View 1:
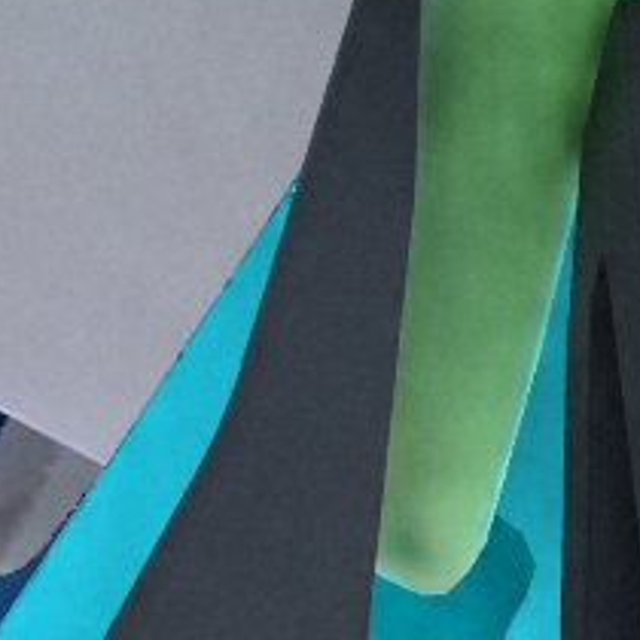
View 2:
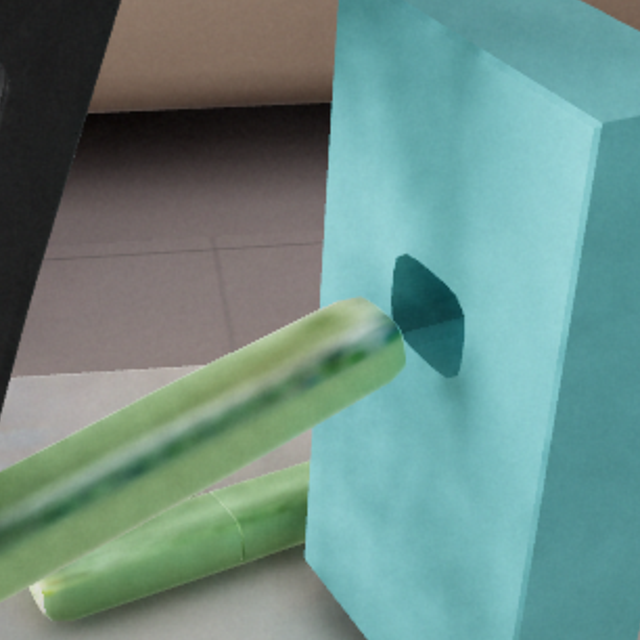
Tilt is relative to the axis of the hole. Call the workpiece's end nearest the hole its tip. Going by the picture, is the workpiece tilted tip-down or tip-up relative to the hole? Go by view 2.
tip-up
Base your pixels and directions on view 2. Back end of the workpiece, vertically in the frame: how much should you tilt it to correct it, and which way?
12°, up
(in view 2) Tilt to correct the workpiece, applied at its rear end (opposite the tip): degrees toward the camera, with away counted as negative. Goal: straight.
8°
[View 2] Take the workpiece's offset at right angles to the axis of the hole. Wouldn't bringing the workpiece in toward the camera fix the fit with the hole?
No
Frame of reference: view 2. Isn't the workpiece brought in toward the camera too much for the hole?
Yes
